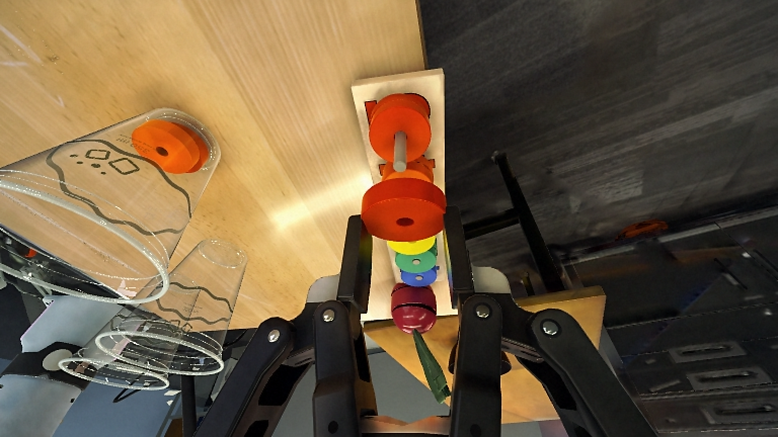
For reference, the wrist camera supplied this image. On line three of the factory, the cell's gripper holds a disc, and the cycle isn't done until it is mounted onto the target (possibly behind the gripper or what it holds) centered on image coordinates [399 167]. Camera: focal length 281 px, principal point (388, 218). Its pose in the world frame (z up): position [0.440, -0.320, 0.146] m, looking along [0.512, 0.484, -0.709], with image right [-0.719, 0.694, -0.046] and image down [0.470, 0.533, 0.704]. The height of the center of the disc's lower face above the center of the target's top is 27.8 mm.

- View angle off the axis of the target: 34 degrees
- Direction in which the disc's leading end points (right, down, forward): [0.02, -0.86, 0.51]
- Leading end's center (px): (403, 203)

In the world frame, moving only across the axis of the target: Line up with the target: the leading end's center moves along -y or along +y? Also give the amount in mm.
-y, 1.5 mm
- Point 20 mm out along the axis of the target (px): (399, 192)

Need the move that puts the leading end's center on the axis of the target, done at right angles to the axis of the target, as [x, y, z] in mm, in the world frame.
[1.5, -1.5, 0.0]

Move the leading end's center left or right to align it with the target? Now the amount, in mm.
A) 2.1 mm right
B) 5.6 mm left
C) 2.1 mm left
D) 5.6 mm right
C

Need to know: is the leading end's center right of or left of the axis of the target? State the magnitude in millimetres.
Right, 2.1 mm

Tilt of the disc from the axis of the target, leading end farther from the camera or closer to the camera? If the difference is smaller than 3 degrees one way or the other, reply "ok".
Closer

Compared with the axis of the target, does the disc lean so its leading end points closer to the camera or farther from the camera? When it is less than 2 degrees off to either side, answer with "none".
Closer
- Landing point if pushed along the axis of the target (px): (404, 167)
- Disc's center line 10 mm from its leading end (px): (403, 222)
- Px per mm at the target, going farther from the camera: 1.6

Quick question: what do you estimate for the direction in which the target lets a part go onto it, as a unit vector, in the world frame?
[0.00, 0.00, -1.00]

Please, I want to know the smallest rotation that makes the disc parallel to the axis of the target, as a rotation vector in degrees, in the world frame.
[12, -9, 0]
